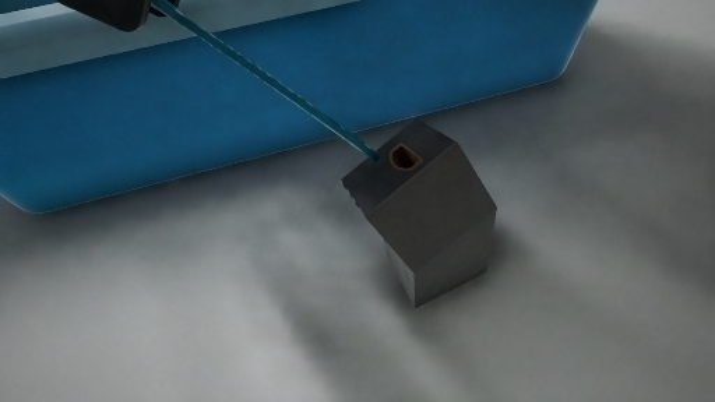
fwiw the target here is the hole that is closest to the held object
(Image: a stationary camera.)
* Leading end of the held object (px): (378, 158)
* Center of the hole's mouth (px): (402, 158)
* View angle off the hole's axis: 60°
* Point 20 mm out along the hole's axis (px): (369, 112)
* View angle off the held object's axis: 72°
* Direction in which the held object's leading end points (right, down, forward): [0.81, 0.49, 0.33]
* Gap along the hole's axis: 0.3 cm
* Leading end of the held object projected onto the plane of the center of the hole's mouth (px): (382, 163)
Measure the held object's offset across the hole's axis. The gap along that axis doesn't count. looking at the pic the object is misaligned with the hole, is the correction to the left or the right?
to the right
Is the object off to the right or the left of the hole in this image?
The left
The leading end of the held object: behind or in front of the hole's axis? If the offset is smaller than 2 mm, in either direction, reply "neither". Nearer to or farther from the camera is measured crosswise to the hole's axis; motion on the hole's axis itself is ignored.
Behind
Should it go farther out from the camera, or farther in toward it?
Farther in toward the camera, 5 mm.
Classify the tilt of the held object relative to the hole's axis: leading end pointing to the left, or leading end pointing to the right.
Right
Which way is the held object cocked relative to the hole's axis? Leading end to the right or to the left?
Right
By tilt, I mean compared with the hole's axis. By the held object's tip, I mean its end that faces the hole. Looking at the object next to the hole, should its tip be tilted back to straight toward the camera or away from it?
Its tip should be tilted back away from the camera.
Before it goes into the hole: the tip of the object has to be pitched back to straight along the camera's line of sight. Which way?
Away from the lens
